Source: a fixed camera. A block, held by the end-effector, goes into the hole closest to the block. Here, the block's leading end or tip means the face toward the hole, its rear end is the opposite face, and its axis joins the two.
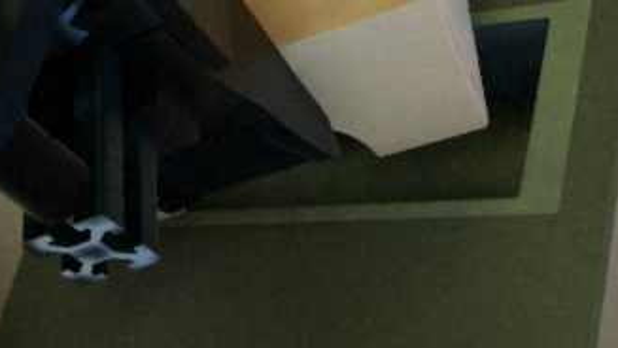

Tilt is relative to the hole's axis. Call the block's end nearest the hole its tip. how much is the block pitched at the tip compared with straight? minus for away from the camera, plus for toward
-7°
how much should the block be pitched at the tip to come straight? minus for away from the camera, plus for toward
+7°
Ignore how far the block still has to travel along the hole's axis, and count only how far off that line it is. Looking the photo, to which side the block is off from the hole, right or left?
Left
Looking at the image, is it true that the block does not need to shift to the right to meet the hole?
No
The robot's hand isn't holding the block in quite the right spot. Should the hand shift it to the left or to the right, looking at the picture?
It should shift it to the right.
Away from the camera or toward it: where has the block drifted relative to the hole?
Away from it
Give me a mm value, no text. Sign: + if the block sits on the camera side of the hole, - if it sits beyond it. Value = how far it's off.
-5.1
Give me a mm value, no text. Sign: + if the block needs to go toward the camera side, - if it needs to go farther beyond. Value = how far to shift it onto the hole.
5.1
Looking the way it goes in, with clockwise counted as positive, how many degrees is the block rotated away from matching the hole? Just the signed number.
-16
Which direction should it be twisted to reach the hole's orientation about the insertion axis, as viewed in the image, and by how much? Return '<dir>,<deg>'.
clockwise,16
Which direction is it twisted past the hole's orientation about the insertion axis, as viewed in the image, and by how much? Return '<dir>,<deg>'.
counterclockwise,16
